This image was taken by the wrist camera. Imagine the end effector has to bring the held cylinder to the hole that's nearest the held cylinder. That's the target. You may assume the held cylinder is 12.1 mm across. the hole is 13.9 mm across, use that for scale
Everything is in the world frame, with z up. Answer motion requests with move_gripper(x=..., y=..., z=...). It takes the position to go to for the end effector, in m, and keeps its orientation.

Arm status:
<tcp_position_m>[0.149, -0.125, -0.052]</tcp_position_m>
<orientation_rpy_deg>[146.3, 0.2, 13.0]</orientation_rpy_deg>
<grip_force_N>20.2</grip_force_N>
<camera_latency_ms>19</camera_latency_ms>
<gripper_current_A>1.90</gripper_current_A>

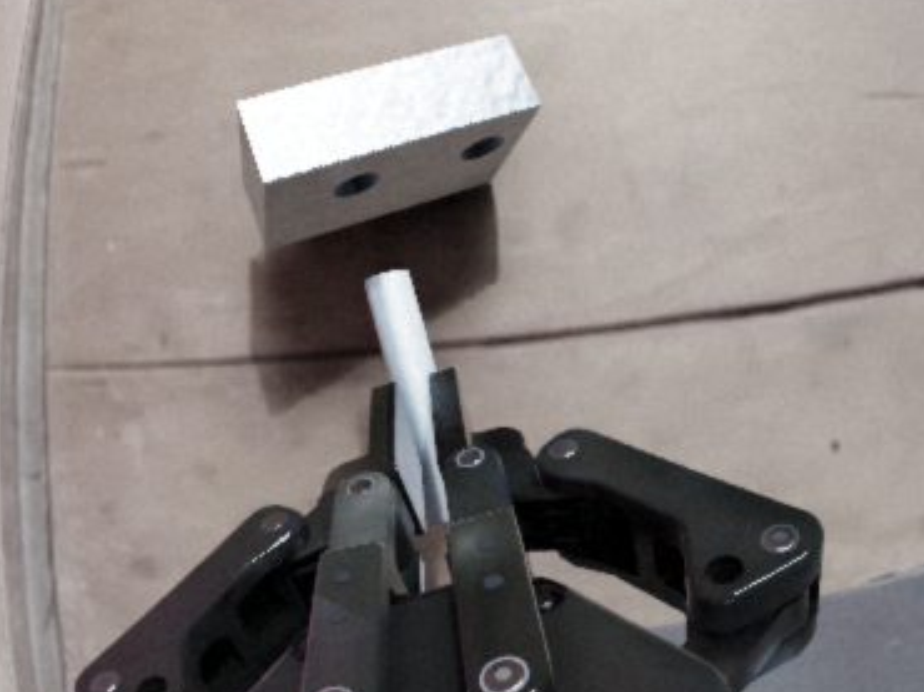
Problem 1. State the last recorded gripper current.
1.90 A
